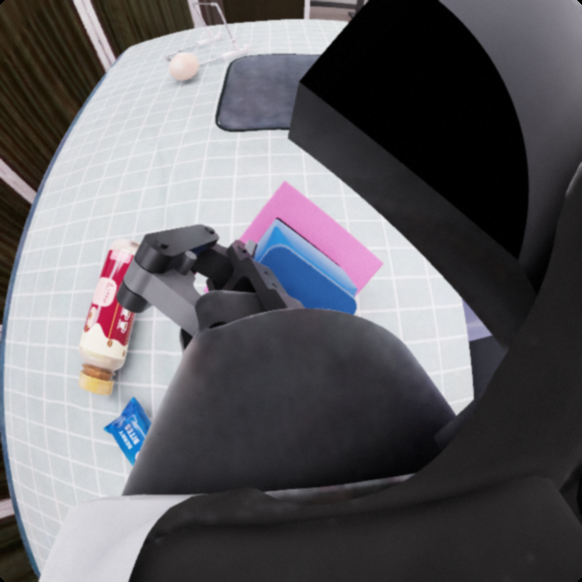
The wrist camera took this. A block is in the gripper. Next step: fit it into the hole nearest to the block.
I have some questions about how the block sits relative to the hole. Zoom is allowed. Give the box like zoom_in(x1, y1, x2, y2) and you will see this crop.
zoom_in(180, 180, 400, 400)
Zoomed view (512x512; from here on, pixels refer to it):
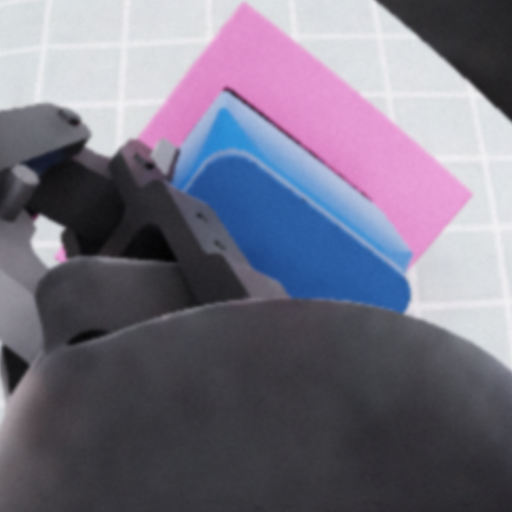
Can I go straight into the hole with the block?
Not yet. Move the block 4 mm farther from the camera. Then slide it straight in.
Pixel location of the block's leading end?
[243, 229]
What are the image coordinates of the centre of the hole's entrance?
[243, 219]
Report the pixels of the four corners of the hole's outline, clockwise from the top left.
[226, 85], [375, 202], [259, 338], [111, 237]
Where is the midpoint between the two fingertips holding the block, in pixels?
[246, 241]
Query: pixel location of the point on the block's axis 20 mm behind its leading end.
[245, 252]
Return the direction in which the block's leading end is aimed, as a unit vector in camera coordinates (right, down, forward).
[-0.04, -0.36, 0.93]
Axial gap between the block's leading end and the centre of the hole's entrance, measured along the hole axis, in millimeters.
23 mm
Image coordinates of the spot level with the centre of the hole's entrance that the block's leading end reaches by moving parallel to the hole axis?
[240, 208]
